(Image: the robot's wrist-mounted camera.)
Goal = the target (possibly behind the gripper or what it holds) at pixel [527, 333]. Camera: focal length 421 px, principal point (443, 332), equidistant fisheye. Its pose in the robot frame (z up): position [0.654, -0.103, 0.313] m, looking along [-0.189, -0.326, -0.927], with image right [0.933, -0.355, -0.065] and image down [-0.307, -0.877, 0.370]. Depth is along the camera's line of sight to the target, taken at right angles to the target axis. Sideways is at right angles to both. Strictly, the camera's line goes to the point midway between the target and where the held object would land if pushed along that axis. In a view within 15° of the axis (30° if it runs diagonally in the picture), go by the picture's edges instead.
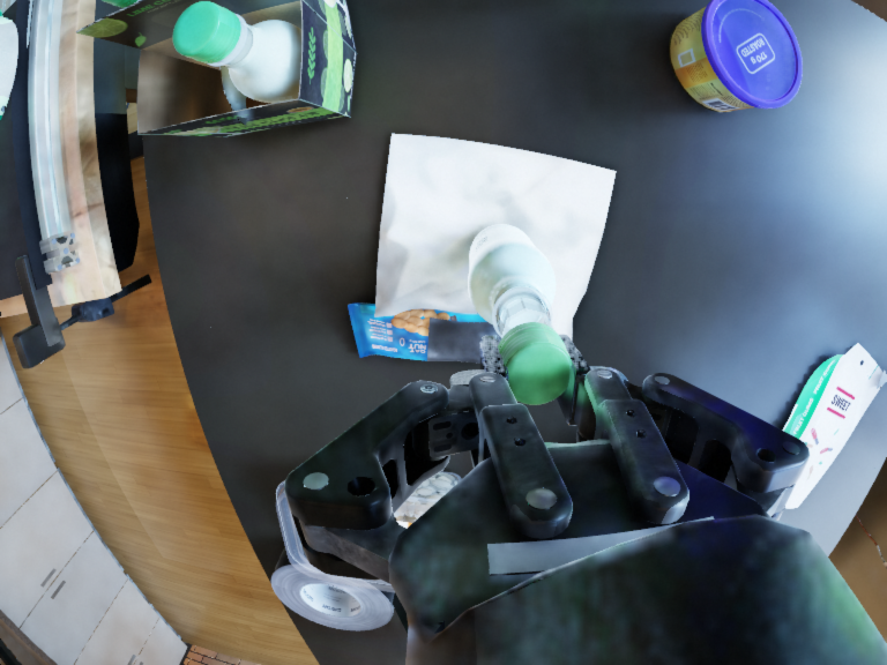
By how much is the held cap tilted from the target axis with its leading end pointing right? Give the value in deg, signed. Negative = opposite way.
-2.3
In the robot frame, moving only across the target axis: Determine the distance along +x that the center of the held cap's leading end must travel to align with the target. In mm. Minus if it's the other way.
1.5
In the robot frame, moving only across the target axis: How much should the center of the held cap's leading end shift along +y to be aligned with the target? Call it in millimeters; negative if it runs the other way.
5.4
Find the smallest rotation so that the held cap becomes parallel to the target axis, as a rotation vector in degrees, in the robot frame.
[-3, -2, 0]
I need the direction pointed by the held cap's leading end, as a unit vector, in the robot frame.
[-0.04, 0.05, -1.00]
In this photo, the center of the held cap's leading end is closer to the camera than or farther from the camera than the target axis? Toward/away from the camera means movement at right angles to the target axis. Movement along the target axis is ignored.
farther
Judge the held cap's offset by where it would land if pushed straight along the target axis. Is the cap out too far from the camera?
Yes
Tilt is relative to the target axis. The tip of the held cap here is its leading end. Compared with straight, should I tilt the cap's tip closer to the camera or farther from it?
Farther from the camera.
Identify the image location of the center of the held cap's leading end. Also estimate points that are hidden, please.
(530, 353)
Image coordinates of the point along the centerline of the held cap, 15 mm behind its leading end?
(537, 372)
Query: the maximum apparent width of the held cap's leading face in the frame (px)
68 px
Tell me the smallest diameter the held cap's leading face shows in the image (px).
60 px
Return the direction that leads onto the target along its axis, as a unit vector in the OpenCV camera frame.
[0.07, -0.37, 0.93]
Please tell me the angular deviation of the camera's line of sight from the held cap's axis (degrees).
28.6 deg
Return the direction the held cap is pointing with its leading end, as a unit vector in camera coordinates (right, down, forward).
[0.01, -0.40, 0.92]
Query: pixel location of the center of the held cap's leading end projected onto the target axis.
(529, 339)
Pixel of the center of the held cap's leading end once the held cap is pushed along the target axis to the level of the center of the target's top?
(528, 346)
